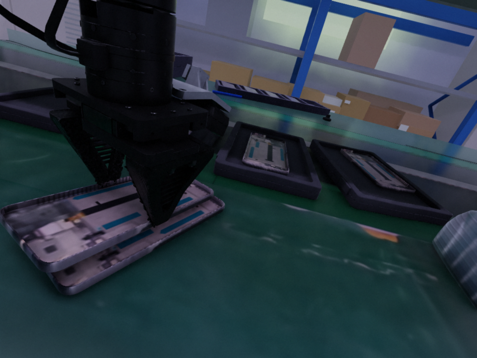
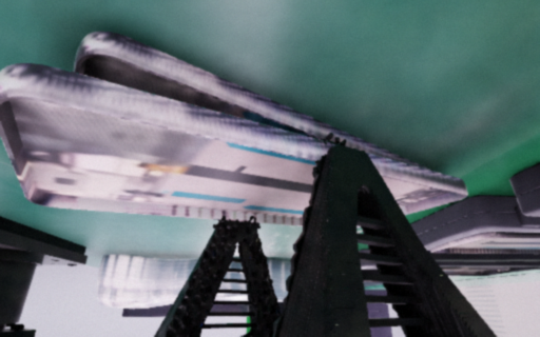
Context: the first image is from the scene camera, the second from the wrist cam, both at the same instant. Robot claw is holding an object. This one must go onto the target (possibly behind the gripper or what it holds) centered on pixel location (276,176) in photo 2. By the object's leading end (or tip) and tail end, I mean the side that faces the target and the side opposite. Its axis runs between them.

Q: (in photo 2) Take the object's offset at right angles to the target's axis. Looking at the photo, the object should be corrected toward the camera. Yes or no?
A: No

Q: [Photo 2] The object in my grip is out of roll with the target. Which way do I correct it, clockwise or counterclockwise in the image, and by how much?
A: Clockwise, by 3°.

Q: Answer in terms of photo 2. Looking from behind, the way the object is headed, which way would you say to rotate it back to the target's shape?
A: Clockwise.

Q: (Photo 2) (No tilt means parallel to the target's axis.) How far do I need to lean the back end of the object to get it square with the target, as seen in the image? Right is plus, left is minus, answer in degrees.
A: -3°

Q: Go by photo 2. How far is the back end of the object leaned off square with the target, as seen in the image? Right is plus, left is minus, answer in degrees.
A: 3°
